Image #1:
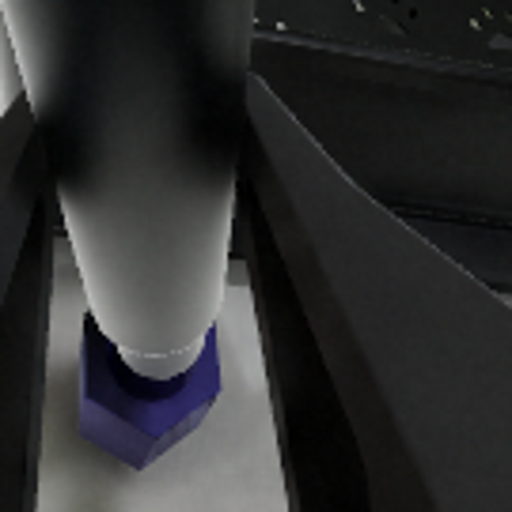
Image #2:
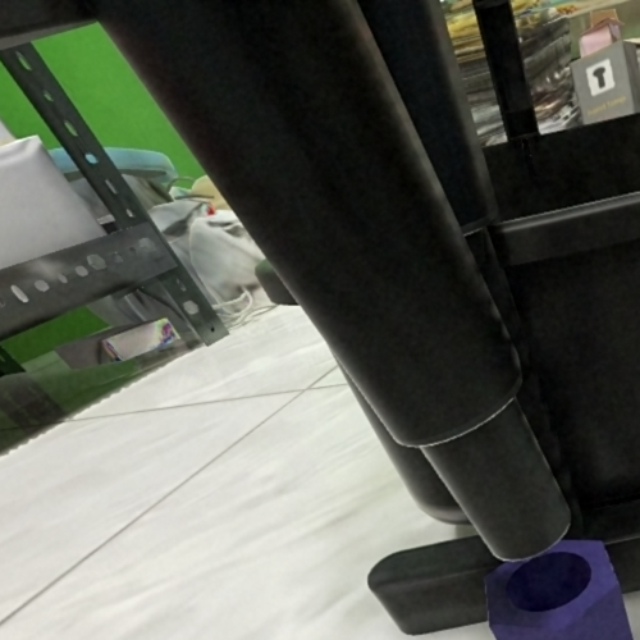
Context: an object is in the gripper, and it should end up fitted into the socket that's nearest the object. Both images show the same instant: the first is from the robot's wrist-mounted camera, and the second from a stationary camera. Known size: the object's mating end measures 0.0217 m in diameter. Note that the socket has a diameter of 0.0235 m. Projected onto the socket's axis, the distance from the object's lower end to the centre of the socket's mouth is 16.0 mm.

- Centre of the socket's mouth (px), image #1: (152, 350)
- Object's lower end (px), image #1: (160, 331)
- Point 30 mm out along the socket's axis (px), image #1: (165, 311)
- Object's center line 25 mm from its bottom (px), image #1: (157, 297)
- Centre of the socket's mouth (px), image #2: (548, 580)
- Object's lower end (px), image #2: (531, 531)
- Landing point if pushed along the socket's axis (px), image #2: (549, 579)
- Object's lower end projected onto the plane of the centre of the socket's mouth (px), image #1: (153, 350)
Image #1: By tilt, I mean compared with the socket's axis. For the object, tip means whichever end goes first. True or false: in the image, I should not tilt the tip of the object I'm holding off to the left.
False
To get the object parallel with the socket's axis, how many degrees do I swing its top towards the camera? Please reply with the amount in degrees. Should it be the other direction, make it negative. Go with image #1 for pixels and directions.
-4
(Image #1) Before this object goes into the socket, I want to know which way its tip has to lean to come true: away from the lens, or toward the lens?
Toward the lens
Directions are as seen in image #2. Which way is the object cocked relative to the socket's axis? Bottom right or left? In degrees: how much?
8° right
